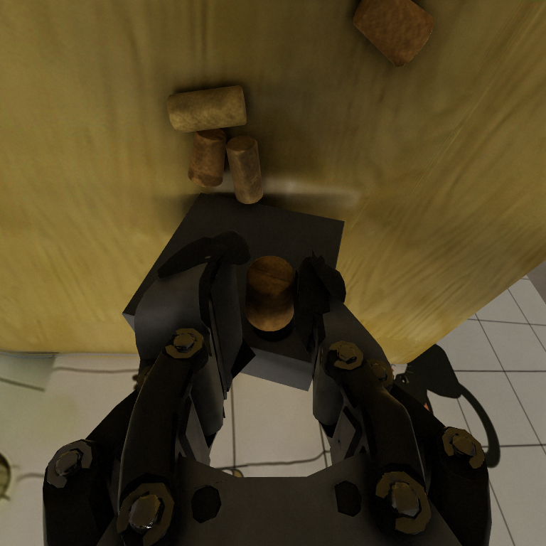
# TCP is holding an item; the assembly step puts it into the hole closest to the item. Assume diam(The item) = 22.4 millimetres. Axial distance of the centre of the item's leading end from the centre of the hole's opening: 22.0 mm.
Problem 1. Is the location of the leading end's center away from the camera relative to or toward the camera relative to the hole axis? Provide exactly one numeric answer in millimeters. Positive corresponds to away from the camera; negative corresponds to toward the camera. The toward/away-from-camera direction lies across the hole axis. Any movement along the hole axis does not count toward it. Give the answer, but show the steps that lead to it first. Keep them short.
Leading end at x=269, y=308, hole at x=273, y=321
Gap along the axis ≈ 22.0 mm
Pushed straight in, it lands at x=268, y=330
Its miss has a component of 10.1 px toward the camera
Scale that way ≈ 1.73 px/mm
Offset = 10.1 / 1.73 = 5.8 mm
Answer: -5.8

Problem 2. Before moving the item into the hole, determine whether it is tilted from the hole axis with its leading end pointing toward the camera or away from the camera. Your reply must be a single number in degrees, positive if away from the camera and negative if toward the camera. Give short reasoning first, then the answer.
If it were straight, the item would be seen about 31° from end-on
It's seen about 25° from end-on
Its back end leans 31 - 25 = 6° toward the camera, so its leading end points away from the camera
Answer: 6

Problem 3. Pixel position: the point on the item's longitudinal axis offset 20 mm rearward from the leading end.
x=270, y=287

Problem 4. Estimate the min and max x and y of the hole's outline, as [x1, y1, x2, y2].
[250, 302, 295, 341]

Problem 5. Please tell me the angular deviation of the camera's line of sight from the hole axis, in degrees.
29

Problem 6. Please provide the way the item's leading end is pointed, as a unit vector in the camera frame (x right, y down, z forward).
[-0.02, 0.52, 0.85]

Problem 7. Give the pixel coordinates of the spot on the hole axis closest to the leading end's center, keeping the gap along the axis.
x=274, y=298

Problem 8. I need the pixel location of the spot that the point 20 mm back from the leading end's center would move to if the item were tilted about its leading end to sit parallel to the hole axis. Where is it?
x=270, y=283
